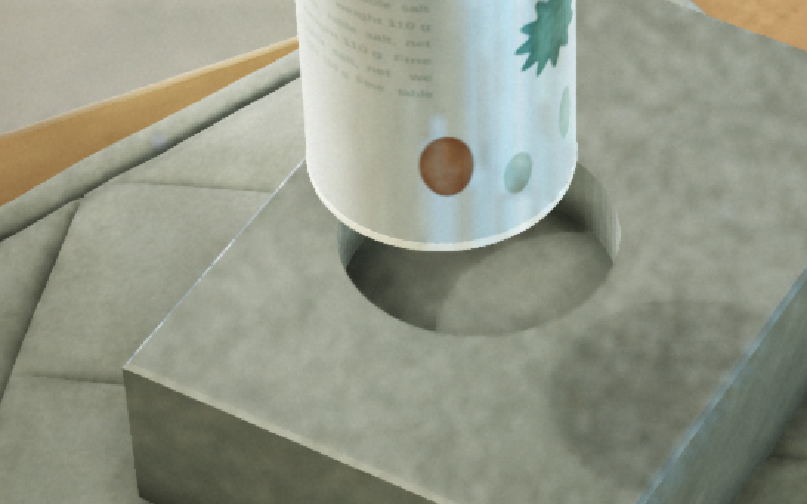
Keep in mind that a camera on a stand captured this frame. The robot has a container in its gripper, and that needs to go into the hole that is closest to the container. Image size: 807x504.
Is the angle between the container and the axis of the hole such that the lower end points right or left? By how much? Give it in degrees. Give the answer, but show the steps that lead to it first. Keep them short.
Lower end at [441, 156]
30 mm back along its center line: [437, 10]
If it were straight, that would be at [436, 8]
The difference has a component of 0.9 px right
At about 6.86 px/mm, that's 0.9 / 6.86 = 0.1 mm
Its tail end leans asin(0.1 / 30) = 0° that way
Answer: 0°
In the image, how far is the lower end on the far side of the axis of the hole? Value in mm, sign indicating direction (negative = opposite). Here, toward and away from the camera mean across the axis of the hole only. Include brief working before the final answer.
Lower end at [441, 156], hole at [478, 233]
Gap along the axis ≈ 29.7 mm
Pushed straight in, it lands at [447, 292]
Its miss has a component of 58.4 px toward the camera
Scale that way ≈ 4.51 px/mm
Offset = 58.4 / 4.51 = 12.9 mm
Answer: -12.9
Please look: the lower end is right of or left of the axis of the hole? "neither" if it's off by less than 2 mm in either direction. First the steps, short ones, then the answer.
Lower end at [441, 156], hole at [478, 233]
Gap along the axis ≈ 29.7 mm
Pushed straight in, it lands at [447, 292]
Its miss has a component of 33.4 px left
Scale that way ≈ 6.32 px/mm
Offset = 33.4 / 6.32 = 5.3 mm
Answer: left
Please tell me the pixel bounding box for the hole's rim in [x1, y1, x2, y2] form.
[337, 135, 619, 335]
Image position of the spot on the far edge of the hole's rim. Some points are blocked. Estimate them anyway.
[474, 135]
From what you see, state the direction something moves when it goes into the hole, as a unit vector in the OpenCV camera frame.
[0.03, 0.69, 0.72]
